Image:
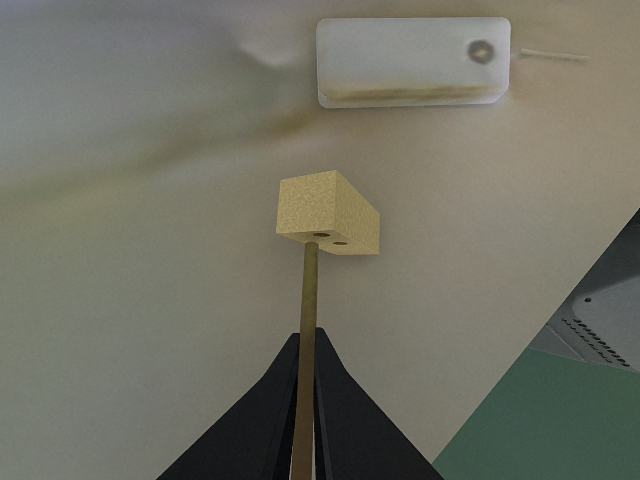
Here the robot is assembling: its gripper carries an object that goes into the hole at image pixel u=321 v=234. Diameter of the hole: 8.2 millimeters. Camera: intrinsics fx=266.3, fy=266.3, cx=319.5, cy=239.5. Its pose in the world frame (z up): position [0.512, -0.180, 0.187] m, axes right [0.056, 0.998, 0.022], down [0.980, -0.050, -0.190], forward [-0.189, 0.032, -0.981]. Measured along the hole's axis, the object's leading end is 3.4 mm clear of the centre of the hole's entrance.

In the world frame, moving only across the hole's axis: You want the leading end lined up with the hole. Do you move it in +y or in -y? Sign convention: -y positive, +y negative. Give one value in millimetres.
-4.4
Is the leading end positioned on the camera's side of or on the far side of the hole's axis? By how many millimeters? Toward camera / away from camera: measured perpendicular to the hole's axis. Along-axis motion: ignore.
Can't tell exactly from this view: probably between 5.0 mm to the far side and 15.0 mm to the far side. A closer look or another angle would help.
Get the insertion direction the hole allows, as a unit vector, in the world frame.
[-0.99, 0.11, 0.00]
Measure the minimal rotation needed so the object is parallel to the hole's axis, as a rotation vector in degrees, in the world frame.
[2, 18, -1]
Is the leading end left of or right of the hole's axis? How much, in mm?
4.4 mm left
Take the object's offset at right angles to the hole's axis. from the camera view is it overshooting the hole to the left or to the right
to the left
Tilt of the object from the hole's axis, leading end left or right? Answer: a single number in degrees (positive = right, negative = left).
-1
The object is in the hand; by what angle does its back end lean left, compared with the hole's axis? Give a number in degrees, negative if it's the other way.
-1
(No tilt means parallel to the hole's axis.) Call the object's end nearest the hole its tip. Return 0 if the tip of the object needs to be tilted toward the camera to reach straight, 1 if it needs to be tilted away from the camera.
0
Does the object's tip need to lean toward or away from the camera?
It needs to lean toward the camera.
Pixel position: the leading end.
x=311, y=244
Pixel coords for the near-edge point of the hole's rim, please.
x=321, y=233
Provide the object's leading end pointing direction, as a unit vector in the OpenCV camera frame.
[0.02, -0.87, 0.49]
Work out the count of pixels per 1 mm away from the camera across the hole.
0.4
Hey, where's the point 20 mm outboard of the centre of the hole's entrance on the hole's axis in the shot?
x=319, y=277
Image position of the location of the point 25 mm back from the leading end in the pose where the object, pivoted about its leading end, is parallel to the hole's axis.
x=308, y=295
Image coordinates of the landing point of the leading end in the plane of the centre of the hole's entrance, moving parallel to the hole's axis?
x=312, y=238
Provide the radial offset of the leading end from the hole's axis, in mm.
9.7
